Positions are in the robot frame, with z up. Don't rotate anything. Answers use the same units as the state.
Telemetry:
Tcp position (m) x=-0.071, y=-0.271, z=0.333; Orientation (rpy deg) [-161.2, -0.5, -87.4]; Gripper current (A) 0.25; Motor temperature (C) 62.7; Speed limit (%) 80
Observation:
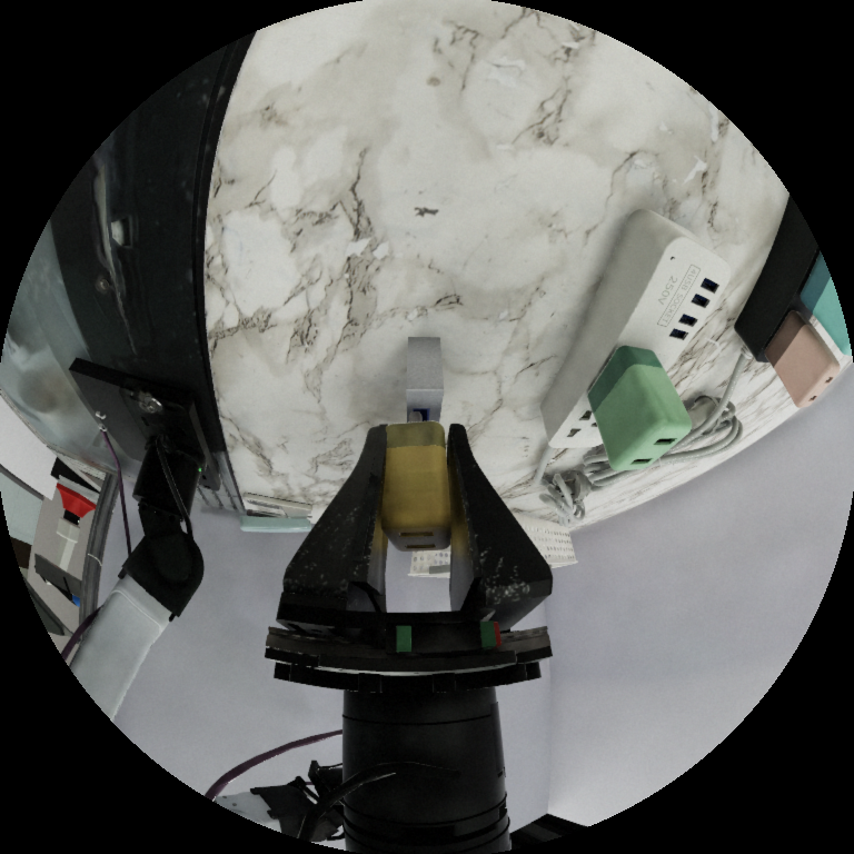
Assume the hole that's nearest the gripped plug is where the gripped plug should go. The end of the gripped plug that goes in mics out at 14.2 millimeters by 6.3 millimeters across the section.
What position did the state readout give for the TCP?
x=-0.071, y=-0.271, z=0.333
